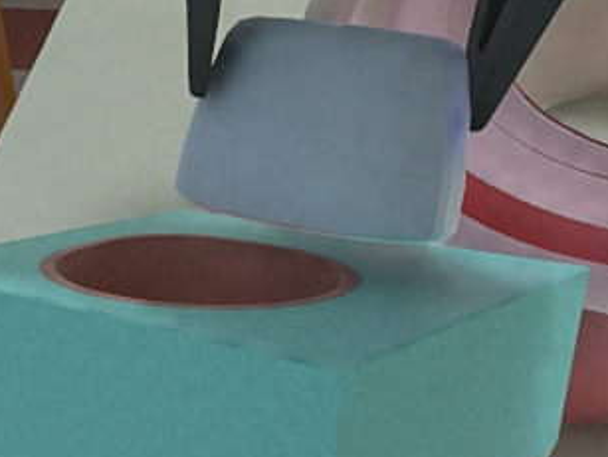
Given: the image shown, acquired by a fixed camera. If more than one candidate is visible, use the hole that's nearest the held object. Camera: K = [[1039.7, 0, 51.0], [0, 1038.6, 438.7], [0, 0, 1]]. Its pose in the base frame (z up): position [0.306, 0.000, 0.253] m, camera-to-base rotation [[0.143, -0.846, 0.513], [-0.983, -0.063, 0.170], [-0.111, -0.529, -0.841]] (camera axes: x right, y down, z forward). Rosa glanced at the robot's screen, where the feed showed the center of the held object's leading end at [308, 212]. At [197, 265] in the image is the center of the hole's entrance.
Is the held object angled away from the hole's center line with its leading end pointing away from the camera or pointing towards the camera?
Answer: Towards

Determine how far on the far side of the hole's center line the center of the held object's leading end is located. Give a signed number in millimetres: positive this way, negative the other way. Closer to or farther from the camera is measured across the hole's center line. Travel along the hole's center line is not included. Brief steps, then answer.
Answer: Leading end at [308, 212], hole at [197, 265]
Gap along the axis ≈ 10.3 mm
Pushed straight in, it lands at [304, 257]
Its miss has a component of 11.8 px away from the camera
Scale that way ≈ 0.92 px/mm
Offset = 11.8 / 0.92 = 12.8 mm
=> 12.8

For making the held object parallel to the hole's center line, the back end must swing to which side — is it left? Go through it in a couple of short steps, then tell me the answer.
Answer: Leading end at [308, 212]
30 mm back along its center line: [337, 73]
If it were straight, that would be at [320, 72]
The difference has a component of 17.0 px right
At about 4.76 px/mm, that's 17.0 / 4.76 = 3.6 mm
Its back end leans asin(3.6 / 30) = 7° that way, so its leading end points left
=> Yes

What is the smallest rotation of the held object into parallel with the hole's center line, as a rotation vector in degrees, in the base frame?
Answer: [-6, -2, 4]

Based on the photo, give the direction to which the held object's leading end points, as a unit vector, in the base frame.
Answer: [-0.62, 0.12, -0.78]

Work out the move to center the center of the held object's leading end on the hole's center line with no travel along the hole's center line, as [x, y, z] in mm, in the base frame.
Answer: [-10.2, 24.0, 7.6]

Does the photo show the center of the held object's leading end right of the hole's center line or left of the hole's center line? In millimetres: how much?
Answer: Right, 23.9 mm

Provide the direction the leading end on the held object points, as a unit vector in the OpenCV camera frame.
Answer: [-0.12, 0.93, 0.36]

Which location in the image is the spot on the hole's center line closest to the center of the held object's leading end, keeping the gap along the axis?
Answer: [199, 219]
